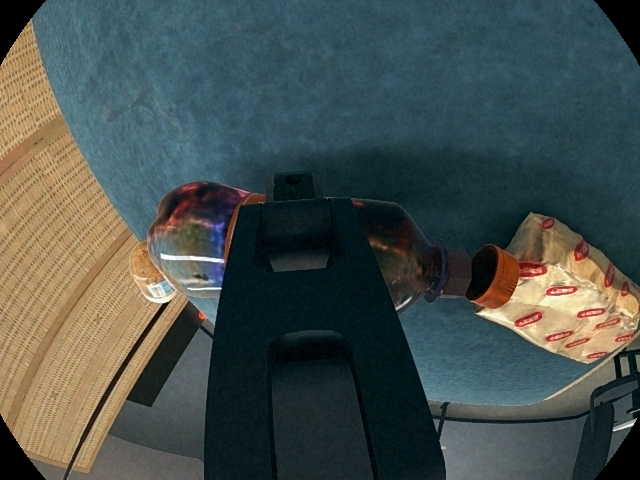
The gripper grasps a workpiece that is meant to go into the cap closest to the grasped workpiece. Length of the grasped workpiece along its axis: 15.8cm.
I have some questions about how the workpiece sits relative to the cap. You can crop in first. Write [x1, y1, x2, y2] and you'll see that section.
[370, 180, 550, 360]
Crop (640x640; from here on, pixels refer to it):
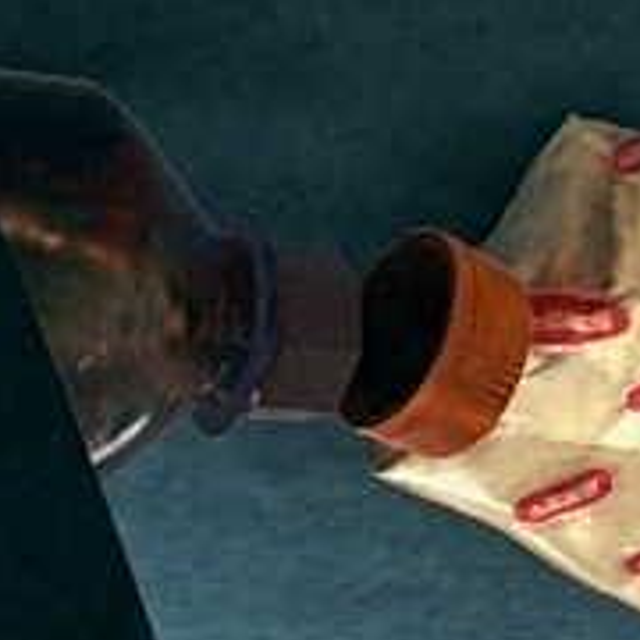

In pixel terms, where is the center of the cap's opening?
(390, 327)

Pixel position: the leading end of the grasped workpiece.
(320, 335)

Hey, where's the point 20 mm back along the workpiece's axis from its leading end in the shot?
(195, 321)

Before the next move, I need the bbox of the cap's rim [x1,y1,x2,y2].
[338, 240, 448, 416]

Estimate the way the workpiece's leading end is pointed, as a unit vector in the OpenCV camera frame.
[0.99, 0.13, -0.09]

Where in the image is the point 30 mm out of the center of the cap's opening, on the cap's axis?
(217, 247)

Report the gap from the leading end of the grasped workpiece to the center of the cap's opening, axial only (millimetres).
8.4

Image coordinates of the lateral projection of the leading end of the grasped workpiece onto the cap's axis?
(345, 306)

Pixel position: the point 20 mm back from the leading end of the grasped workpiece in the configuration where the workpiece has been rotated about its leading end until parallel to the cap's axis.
(204, 284)

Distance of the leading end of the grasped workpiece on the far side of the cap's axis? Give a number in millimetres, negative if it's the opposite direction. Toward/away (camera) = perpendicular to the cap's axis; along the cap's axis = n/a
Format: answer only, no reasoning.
3.7

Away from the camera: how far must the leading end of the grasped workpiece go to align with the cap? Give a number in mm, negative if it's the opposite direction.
-3.7

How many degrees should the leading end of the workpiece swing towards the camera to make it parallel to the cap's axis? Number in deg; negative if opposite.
3

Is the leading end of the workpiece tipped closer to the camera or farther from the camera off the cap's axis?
farther

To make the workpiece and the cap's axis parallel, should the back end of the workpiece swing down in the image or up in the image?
up

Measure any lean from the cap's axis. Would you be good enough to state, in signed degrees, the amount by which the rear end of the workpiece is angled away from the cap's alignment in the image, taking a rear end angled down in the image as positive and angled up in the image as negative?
+15°
